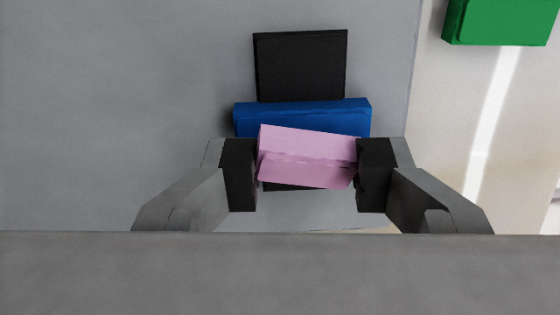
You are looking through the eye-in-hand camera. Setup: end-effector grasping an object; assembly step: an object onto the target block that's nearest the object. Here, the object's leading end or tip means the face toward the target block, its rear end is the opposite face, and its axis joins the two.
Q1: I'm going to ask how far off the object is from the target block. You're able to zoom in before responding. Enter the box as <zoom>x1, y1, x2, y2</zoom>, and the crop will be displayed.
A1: <zoom>210, 40, 450, 280</zoom>
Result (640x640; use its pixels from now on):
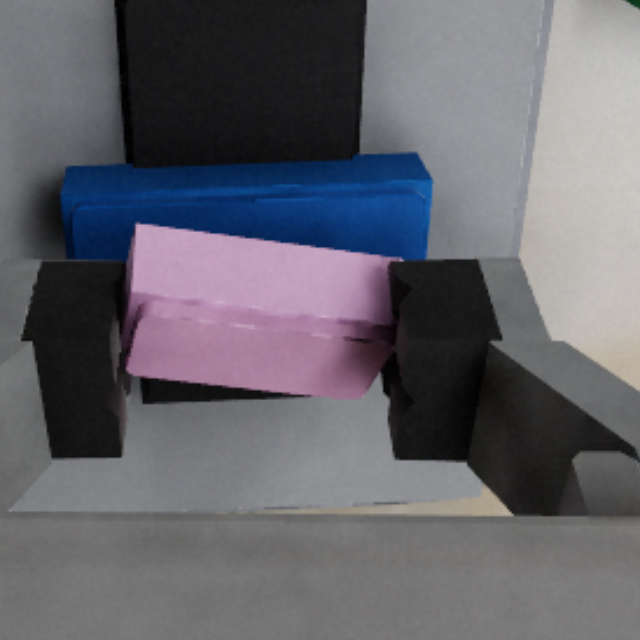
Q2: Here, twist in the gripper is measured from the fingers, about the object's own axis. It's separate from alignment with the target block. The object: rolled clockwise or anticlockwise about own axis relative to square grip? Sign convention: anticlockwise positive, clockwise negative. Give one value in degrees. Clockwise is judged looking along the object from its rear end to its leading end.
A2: -13
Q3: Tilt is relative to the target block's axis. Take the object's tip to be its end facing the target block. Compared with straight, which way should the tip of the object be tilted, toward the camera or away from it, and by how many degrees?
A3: Away from the camera, 26°
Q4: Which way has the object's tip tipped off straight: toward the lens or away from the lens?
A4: Toward the lens, by 26°.
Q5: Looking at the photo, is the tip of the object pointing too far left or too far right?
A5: It's pointing too far right.
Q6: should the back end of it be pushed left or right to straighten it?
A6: right
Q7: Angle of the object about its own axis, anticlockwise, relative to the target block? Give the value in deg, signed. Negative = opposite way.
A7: -12
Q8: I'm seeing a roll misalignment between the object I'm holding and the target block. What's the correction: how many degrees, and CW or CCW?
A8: 12° CCW
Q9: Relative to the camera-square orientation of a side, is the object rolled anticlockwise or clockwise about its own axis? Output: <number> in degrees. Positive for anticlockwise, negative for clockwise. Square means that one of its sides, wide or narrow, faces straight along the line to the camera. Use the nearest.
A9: -14
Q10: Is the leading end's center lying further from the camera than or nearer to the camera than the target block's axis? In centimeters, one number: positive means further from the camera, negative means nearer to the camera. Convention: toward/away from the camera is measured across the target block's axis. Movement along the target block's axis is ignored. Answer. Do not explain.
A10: -0.03
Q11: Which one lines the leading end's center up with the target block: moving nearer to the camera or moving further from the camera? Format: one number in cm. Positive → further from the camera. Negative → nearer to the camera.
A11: 0.03
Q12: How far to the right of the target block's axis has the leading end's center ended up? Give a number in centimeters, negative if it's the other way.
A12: 0.03
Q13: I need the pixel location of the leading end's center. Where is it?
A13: x=255, y=280
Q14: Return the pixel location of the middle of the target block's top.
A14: x=248, y=249
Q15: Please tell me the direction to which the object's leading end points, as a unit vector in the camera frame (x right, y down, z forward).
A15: [0.03, -0.83, 0.56]
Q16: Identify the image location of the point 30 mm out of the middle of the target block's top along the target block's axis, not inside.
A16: x=269, y=375
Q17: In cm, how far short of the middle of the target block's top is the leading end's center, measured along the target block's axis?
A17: 0.92 cm
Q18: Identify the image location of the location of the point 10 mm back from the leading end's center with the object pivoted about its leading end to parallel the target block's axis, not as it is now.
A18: x=262, y=321
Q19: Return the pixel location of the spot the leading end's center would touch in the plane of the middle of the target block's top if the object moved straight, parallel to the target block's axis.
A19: x=250, y=246
